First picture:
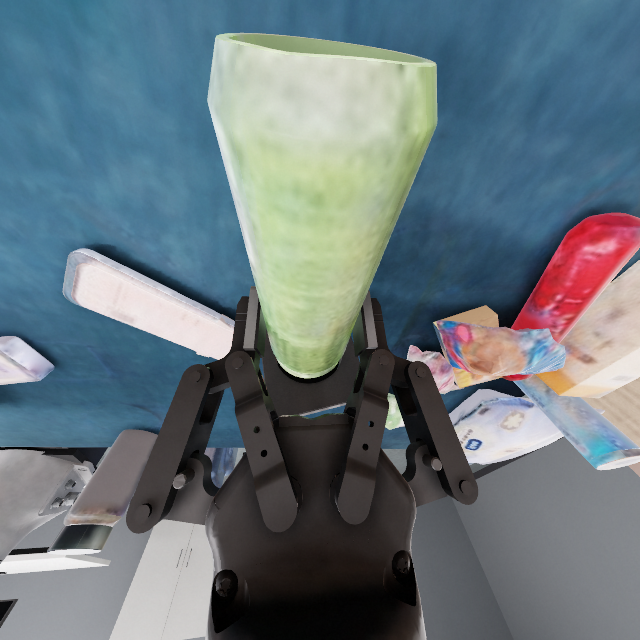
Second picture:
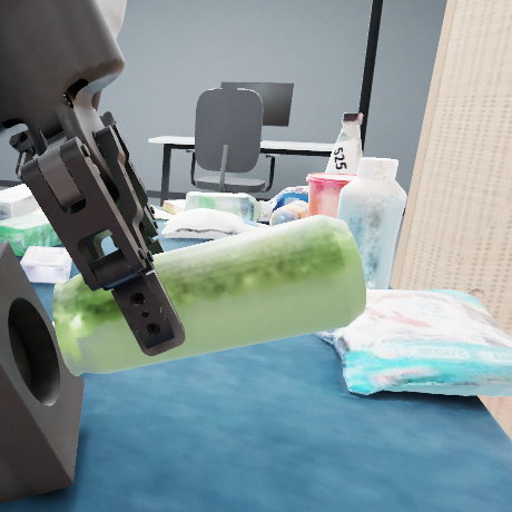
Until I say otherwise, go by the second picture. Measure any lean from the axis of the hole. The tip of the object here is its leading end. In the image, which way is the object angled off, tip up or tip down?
Tip up

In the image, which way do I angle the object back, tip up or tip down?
Tip down

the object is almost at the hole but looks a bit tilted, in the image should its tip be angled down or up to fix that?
its tip should be angled down.

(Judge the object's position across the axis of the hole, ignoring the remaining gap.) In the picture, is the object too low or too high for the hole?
It's too high in the picture.
